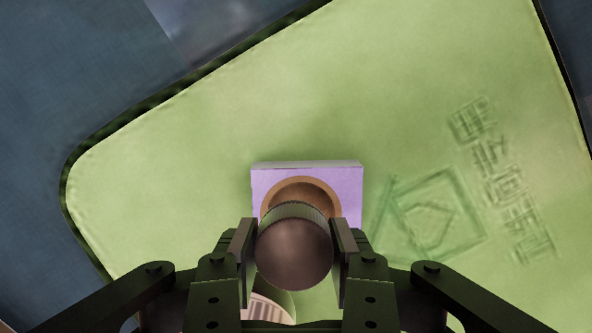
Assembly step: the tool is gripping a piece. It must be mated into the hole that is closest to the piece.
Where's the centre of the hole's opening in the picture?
[301, 215]
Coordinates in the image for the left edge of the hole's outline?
[266, 217]
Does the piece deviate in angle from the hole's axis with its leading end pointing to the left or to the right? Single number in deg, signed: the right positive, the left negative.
1
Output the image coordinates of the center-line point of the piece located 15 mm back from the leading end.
[294, 247]
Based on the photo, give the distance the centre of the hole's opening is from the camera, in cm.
19.4 cm
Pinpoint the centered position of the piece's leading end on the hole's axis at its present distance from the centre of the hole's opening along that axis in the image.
[303, 241]
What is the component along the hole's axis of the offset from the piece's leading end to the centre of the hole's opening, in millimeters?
33.6
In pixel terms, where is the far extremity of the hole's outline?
[303, 246]
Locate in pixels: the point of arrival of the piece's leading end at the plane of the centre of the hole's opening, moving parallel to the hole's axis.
[293, 207]
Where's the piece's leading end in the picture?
[294, 233]
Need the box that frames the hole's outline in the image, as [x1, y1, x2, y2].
[266, 182, 335, 246]
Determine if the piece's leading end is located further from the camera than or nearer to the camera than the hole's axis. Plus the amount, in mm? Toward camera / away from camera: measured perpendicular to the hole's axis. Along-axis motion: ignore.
4.6 mm nearer
